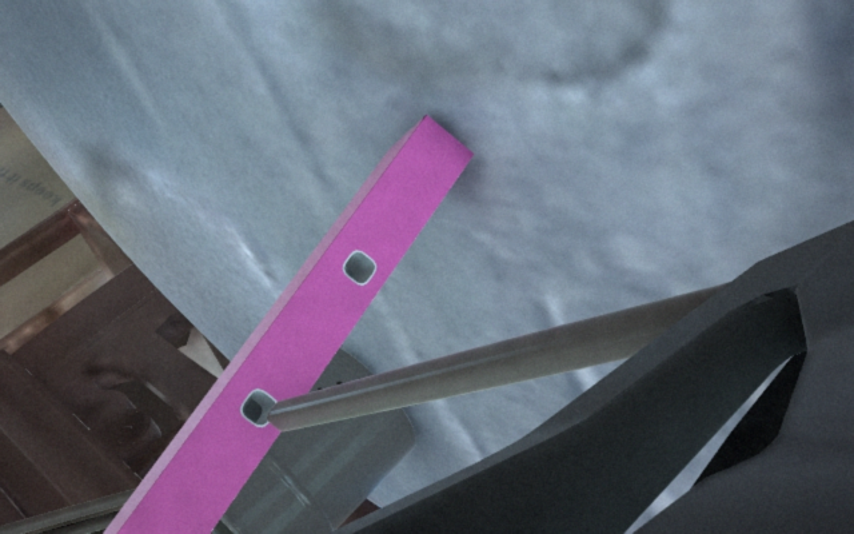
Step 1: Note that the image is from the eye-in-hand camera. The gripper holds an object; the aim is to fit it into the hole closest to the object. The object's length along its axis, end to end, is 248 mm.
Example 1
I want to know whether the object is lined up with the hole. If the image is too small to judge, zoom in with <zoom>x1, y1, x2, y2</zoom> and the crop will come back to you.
<zoom>200, 340, 340, 480</zoom>
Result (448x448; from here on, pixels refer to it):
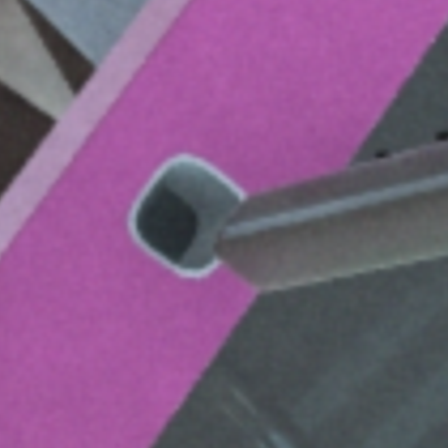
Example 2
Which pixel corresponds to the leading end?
(256, 243)
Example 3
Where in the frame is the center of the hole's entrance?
(189, 216)
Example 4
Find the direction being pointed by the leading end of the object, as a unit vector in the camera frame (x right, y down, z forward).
[-0.50, 0.22, 0.84]
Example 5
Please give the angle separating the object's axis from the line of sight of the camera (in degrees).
22 deg
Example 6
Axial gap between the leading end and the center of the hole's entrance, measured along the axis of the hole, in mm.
Hard to tell when looking along the axis: about 25 to 50 mm. A side view would settle it.
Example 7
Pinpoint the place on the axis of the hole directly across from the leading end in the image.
(293, 183)
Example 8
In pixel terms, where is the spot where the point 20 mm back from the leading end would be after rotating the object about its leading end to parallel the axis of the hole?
(331, 224)
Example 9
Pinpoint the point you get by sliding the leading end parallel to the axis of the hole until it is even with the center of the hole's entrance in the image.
(156, 268)
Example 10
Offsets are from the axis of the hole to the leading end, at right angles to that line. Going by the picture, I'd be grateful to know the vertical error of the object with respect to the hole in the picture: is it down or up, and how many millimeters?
Down, 4 mm
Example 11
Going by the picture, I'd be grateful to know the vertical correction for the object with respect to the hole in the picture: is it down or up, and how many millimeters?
Up, 4 mm
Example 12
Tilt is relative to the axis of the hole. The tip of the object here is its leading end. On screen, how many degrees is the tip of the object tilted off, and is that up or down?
2°, down
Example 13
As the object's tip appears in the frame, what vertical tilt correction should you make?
Tip tilted up
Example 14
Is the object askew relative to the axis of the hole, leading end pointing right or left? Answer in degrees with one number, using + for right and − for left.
-8
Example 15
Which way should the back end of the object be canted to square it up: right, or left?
It should be canted left.
